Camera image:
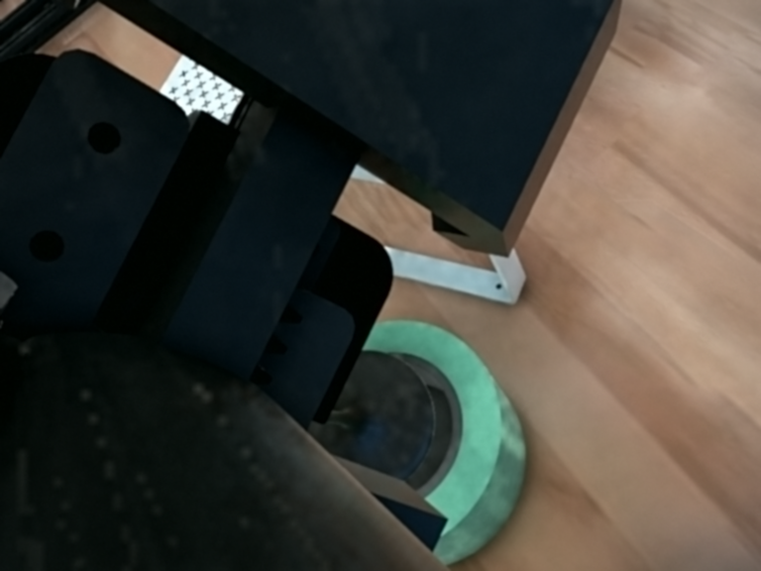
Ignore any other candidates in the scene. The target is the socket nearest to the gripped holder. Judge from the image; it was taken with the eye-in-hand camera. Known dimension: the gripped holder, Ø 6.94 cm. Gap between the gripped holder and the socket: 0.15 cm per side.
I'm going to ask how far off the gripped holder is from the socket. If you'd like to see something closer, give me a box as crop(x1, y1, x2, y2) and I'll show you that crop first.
crop(280, 300, 520, 540)
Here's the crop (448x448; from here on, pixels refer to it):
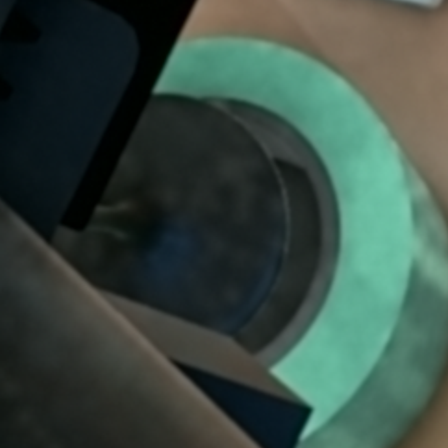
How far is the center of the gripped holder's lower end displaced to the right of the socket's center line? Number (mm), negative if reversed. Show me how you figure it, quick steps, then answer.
Leading end at [161, 224], socket at [193, 239]
Gap along the axis ≈ 12.9 mm
Pushed straight in, it lands at [179, 237]
Its miss has a component of 14.1 px left
Scale that way ≈ 3.43 px/mm
Offset = 14.1 / 3.43 = 4.1 mm
Answer: -4.1
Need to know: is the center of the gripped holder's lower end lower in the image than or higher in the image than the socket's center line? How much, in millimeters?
1.1 mm higher
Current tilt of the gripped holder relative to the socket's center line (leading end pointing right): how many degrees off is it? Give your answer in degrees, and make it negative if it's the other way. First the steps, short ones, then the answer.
Leading end at [161, 224]
30 mm back along its center line: [125, 220]
If it were straight, that would be at [114, 189]
The difference has a component of 10.1 px right
At about 3.76 px/mm, that's 10.1 / 3.76 = 2.7 mm
Its tail end leans asin(2.7 / 30) = 5° that way, so its leading end points left
Answer: -5
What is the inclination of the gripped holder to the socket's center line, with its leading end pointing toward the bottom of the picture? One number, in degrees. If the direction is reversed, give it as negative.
-15
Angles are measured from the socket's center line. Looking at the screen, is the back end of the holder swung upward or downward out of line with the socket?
downward
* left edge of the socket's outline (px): [73, 253]
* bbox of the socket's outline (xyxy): [73, 114, 321, 377]
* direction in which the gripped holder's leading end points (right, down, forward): [0.27, 0.21, 0.94]
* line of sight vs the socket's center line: 27 degrees
